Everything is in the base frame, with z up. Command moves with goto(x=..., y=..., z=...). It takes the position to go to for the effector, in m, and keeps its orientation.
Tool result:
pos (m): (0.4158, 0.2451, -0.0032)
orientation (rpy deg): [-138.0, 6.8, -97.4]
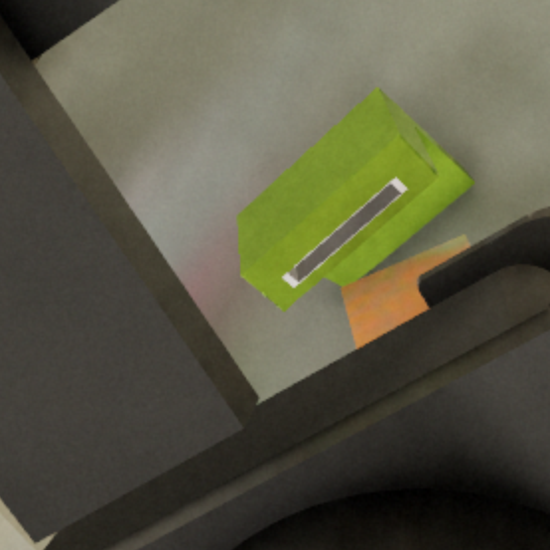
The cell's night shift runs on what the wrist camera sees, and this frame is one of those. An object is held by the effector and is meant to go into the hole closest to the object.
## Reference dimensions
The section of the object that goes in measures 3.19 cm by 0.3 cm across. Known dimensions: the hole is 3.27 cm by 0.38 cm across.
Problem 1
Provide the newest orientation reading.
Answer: [-138.0, 6.8, -97.4]
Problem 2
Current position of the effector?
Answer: (0.4158, 0.2451, -0.0032)
